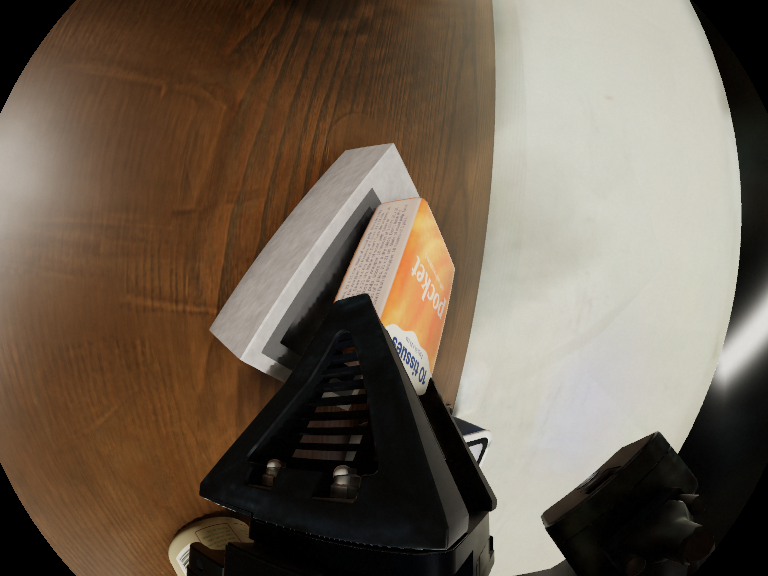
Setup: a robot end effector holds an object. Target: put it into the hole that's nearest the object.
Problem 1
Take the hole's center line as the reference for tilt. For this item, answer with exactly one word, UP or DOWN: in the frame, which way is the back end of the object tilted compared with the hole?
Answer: UP
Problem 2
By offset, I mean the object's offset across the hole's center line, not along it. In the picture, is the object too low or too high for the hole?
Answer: It's too high in the picture.
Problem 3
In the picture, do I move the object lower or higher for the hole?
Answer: Move it lower in the picture.
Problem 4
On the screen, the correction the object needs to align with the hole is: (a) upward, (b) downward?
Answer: (b) downward
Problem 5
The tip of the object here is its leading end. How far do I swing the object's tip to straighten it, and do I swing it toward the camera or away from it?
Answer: 4°, away from the camera
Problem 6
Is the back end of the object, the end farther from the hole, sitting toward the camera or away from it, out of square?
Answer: Away from it
